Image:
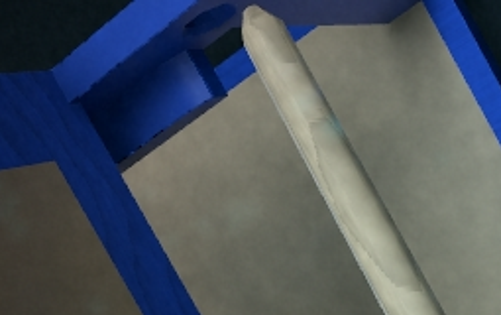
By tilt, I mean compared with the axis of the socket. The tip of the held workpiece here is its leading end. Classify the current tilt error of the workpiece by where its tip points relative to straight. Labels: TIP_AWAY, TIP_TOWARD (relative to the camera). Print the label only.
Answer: TIP_AWAY

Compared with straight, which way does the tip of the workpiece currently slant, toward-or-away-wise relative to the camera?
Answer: Away from the camera

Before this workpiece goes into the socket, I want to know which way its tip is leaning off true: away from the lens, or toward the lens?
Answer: Away from the lens

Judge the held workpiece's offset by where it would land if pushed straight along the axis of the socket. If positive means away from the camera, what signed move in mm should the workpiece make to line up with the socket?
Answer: +9.3 mm

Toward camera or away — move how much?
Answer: 9.3 mm away from the camera.

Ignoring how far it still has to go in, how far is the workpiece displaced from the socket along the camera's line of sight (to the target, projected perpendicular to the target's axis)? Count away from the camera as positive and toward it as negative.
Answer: -9.3 mm

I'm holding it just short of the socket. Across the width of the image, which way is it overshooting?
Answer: To the right.

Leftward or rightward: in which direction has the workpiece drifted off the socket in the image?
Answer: Rightward
